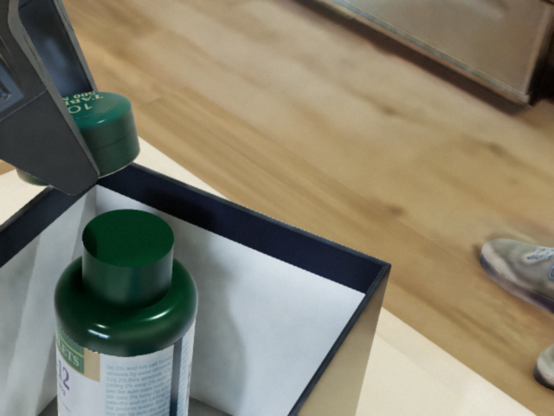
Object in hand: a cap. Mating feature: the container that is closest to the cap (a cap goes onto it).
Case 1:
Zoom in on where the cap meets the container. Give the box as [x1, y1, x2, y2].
[0, 20, 300, 320]
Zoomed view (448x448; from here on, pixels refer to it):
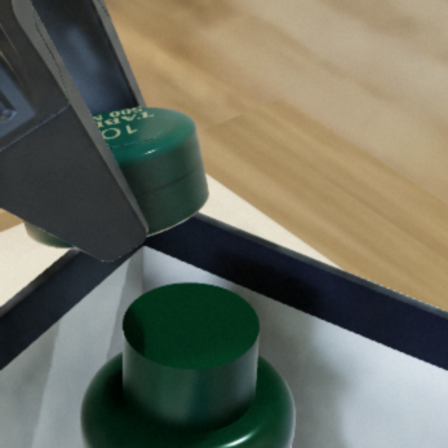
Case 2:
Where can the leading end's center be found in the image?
[119, 213]
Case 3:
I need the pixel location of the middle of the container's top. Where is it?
[191, 324]
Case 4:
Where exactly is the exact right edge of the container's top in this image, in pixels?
[260, 324]
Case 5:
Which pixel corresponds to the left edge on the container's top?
[121, 323]
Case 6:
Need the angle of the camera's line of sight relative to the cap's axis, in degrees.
72°
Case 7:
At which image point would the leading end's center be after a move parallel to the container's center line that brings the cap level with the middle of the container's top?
[119, 323]
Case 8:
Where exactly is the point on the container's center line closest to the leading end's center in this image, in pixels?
[194, 215]
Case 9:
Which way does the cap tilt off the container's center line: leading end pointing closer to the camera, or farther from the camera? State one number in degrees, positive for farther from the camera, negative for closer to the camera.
-17
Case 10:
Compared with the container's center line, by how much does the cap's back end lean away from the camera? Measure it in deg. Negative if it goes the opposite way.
17
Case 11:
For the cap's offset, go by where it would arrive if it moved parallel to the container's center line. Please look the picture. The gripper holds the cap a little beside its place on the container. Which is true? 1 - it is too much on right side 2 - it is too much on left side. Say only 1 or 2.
2
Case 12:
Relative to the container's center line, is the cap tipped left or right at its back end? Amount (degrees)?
left, 13°
